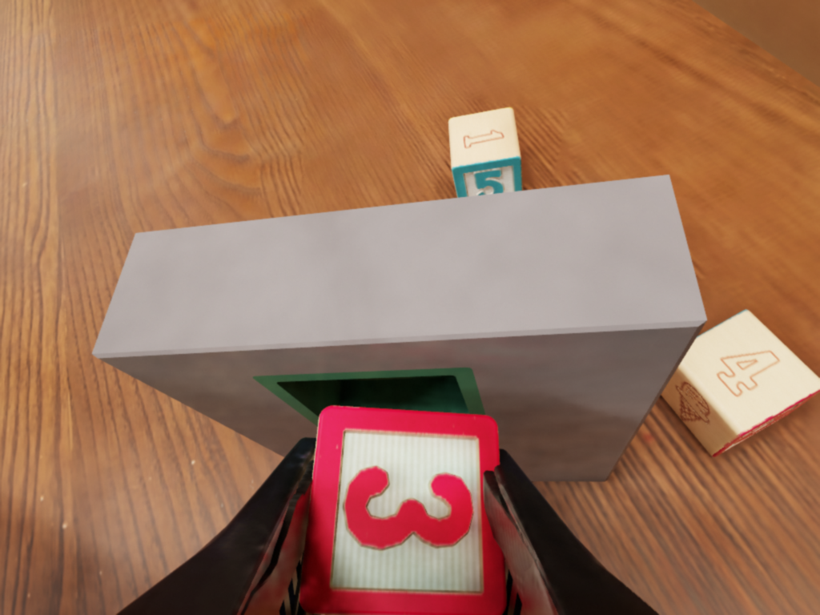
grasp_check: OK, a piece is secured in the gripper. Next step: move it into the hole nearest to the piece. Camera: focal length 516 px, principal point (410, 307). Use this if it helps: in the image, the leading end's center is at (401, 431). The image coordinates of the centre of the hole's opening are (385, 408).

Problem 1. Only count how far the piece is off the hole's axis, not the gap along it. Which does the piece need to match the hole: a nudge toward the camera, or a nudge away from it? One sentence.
It needs a nudge away from the camera.
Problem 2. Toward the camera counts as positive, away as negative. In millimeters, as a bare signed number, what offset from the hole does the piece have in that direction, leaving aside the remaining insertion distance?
11
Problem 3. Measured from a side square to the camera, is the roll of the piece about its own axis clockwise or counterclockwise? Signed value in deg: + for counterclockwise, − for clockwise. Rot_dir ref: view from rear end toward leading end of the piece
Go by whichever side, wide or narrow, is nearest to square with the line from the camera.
-6
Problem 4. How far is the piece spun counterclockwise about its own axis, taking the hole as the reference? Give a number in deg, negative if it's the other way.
-19
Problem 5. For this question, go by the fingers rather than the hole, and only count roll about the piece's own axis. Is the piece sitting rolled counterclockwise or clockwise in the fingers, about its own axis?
clockwise
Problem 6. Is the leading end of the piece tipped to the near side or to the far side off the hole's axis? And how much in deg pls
near side, 1 degree
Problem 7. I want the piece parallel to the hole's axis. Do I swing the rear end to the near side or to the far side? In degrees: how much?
near side, 1 degree
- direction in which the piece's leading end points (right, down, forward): [0.03, -0.88, 0.47]
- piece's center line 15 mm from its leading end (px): (398, 515)
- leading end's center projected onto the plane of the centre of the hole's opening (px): (403, 391)
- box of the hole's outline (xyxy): [274, 375, 475, 431]
